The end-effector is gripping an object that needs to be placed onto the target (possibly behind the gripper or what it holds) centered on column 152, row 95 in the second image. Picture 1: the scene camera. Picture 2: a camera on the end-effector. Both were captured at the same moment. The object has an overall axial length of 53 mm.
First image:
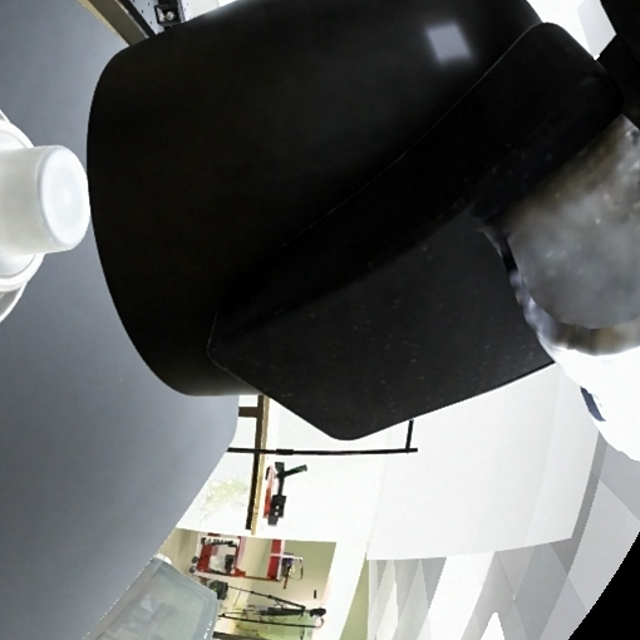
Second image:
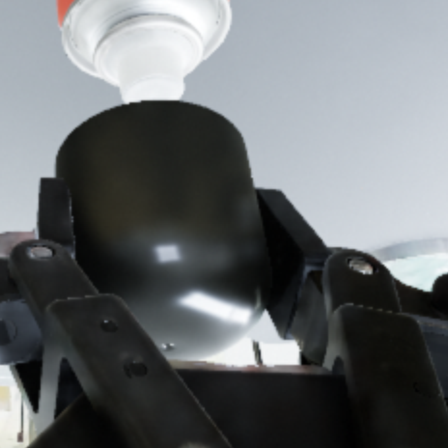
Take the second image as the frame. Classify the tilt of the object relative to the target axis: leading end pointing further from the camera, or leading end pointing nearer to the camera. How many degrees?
Further, 12°
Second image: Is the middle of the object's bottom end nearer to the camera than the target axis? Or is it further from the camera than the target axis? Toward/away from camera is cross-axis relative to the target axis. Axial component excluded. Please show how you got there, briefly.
The second image: leading end at (148, 167), target at (152, 95)
The first image: leading end at (196, 214), target at (68, 197)
Let g be the gap along the axis, d the offset away from the second image's camera, and s the offset to the right in the second image
s ≈ -3.5 mm
In the second image it looks 19.3 mm out along the axis: 0.83 g + 0.55 d + 0.01 s = 19.3
In the first image it looks 4.5 mm across the axis (down is positive): 0.64 d - 0.77 s = 4.5
Solving: g = 21.4 mm, d = 2.8 mm
So: Further
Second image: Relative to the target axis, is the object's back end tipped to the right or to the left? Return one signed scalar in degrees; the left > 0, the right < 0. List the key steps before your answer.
Leading end at (148, 167)
50 mm back along its center line: (166, 334)
If it were straight, that would be at (170, 348)
The difference has a component of 2.0 px to the left
At about 4.31 px/mm, that's 2.0 / 4.31 = 0.5 mm
Its back end leans asin(0.5 / 50) = 1° that way, so its leading end points to the right
So: 1
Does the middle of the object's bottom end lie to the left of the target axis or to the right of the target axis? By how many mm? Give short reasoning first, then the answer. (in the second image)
Leading end at (148, 167), target at (152, 95)
Gap along the axis ≈ 21.3 mm
Pushed straight on, it lands at (141, 102)
Its miss has a component of 12.4 px to the left
Scale that way ≈ 3.53 px/mm
Offset = 12.4 / 3.53 = 3.5 mm
So: Left, 3.5 mm
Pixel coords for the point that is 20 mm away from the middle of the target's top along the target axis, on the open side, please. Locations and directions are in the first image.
(185, 184)
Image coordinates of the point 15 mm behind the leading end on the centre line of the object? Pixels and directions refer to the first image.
(292, 192)
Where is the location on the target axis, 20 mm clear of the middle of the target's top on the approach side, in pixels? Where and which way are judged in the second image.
(160, 156)
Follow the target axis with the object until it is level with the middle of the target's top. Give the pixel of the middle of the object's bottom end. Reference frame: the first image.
(71, 224)
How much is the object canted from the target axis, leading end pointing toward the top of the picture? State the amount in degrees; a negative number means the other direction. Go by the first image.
-7
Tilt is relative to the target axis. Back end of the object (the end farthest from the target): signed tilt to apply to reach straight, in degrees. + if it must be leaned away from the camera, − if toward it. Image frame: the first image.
10°
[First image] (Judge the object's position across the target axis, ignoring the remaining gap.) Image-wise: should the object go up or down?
Up
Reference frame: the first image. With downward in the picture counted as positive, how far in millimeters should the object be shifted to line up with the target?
-4.5 mm
